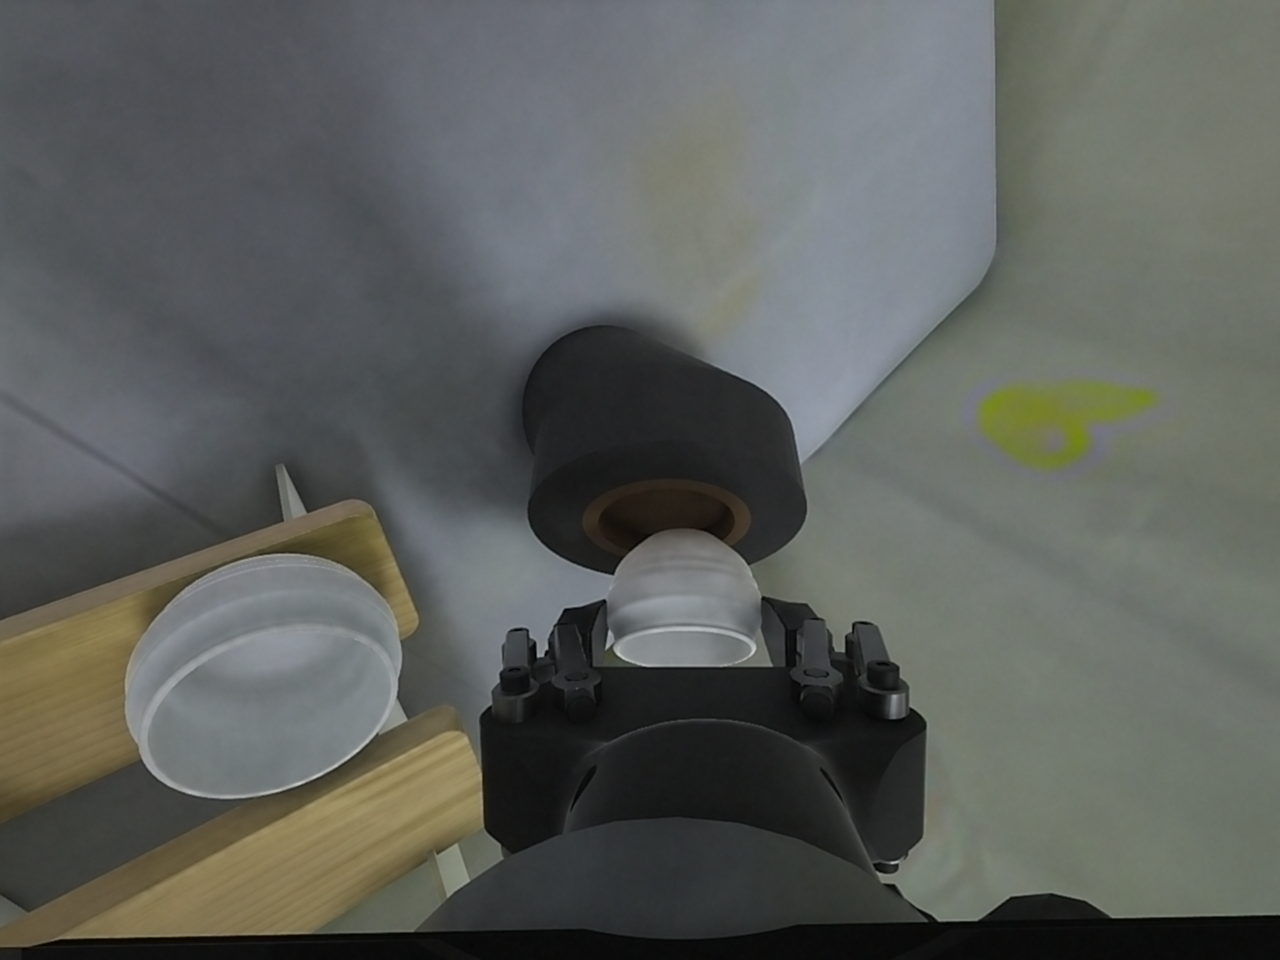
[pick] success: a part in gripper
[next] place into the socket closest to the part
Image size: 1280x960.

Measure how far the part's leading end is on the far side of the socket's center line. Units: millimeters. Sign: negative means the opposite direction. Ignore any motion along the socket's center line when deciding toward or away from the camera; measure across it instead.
10.1

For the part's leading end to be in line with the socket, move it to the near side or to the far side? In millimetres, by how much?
Near side, 10.1 mm

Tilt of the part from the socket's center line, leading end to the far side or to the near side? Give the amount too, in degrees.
Near side, 0.7°

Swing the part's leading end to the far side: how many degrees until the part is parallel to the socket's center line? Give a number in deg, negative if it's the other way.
0.7
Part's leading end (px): [681, 544]
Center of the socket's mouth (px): [666, 525]
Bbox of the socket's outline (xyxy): [598, 488, 734, 555]
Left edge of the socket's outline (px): [598, 527]
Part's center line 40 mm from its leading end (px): [684, 639]
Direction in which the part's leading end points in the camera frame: [0.02, -0.84, 0.54]

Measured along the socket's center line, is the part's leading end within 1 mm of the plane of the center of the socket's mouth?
No
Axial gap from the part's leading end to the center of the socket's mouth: 4.0 mm
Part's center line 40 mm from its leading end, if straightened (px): [685, 638]
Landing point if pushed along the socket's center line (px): [681, 536]
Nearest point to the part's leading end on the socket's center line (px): [666, 533]
